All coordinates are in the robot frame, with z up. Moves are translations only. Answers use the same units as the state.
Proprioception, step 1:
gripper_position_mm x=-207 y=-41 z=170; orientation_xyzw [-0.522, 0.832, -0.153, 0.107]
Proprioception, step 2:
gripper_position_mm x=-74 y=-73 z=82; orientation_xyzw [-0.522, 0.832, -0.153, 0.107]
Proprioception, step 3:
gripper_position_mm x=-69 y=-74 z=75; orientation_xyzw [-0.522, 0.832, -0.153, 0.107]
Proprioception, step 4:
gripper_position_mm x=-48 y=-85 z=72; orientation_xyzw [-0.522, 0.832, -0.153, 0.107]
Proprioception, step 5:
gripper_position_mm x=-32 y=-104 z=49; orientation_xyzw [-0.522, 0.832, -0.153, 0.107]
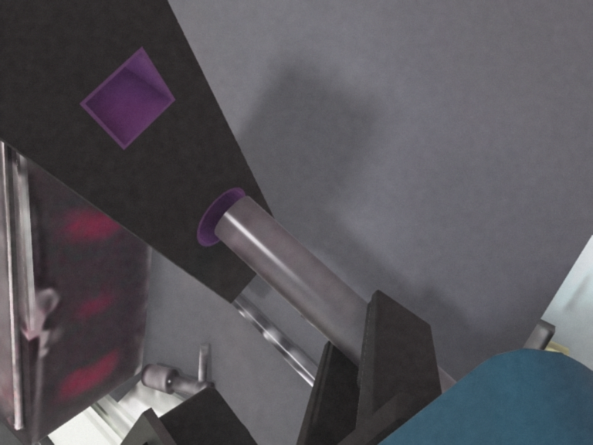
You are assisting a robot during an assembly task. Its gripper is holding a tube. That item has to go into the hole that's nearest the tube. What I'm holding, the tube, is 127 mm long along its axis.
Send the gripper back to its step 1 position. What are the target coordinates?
x=-207 y=-41 z=170
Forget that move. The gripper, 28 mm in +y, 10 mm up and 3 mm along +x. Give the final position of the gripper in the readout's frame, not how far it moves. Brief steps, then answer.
Now at x=-32 y=-104 z=49
Move by x=3 y=28 z=10
x: -32 + 3 = -29
y: -104 + 28 = -76
z: 49 + 10 = 59
=> x=-29 y=-76 z=59
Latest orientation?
[-0.522, 0.832, -0.153, 0.107]
